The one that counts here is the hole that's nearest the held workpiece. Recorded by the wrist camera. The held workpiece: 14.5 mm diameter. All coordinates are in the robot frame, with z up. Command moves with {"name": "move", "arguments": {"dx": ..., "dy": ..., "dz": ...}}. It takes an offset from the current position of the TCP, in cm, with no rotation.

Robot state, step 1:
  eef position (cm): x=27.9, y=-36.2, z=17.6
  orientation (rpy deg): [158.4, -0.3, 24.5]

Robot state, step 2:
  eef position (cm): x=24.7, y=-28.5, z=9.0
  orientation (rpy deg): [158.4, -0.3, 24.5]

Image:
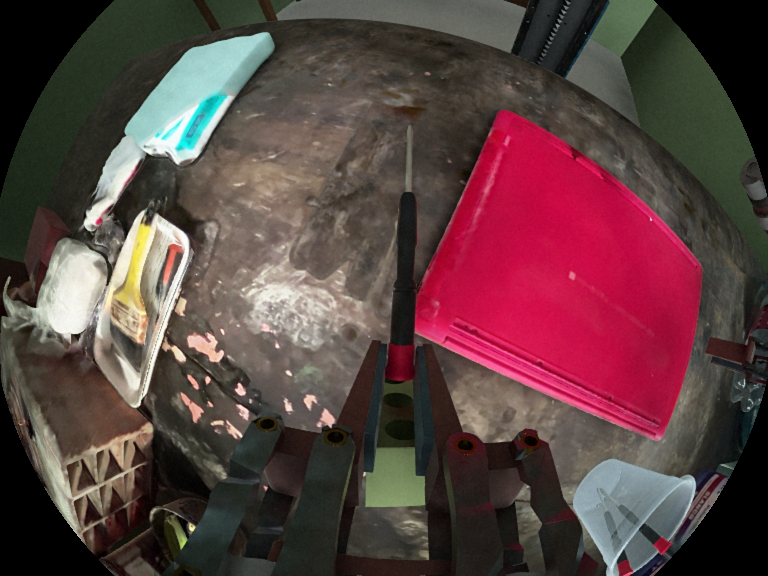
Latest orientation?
[158.4, -0.3, 24.5]
